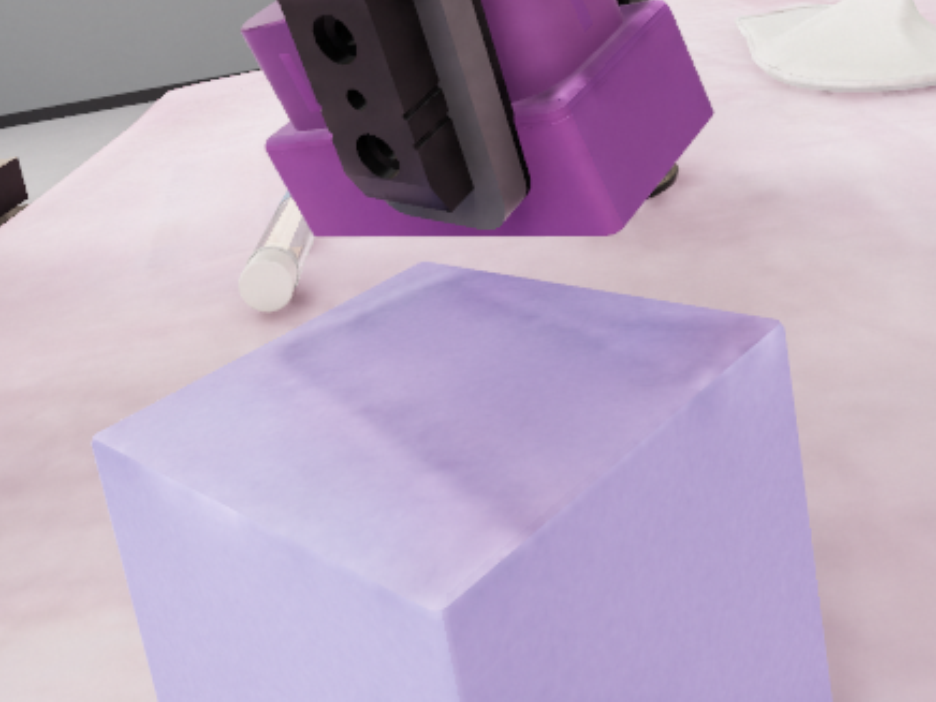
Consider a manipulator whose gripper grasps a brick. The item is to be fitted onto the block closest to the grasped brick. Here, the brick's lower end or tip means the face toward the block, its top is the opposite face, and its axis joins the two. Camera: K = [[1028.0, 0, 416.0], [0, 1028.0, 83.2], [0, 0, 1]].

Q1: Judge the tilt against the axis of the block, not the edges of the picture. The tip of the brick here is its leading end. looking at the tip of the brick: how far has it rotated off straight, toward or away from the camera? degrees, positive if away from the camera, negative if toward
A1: +6.9°

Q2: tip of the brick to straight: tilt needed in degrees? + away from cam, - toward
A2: -6.9°

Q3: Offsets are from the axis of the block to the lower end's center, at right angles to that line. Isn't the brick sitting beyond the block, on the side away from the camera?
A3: Yes

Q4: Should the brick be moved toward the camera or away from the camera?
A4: toward the camera

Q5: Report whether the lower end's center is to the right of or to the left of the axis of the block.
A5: Right

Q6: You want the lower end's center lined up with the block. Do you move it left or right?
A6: Left

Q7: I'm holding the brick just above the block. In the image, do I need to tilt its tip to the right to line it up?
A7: No

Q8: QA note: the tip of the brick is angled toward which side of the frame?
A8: Right
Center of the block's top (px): [431, 377]
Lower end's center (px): [496, 179]
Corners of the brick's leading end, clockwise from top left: [309, 237], [417, 140], [719, 109], [617, 237]
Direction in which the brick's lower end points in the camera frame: [0.44, 0.86, 0.27]
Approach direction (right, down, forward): [0.18, 0.97, 0.17]
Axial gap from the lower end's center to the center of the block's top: 0.020 m
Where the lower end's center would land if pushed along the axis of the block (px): [518, 300]
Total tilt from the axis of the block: 17.1°
